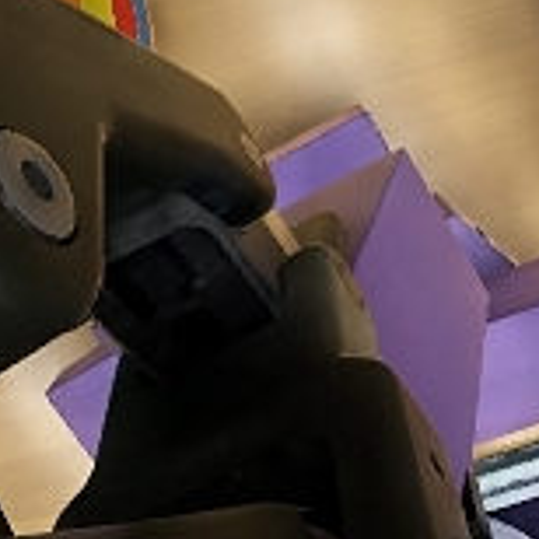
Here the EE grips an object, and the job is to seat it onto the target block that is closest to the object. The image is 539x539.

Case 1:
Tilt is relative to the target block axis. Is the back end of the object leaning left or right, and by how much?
Left, 14.0°
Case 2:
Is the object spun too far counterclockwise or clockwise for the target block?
Counterclockwise
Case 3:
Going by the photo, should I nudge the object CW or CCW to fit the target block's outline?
Nudge it 1.8° CW.
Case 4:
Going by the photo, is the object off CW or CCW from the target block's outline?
It's off 1.8° CCW.
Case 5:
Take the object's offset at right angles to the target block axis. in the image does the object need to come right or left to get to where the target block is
left
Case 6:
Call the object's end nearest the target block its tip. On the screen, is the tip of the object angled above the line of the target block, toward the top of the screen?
Yes
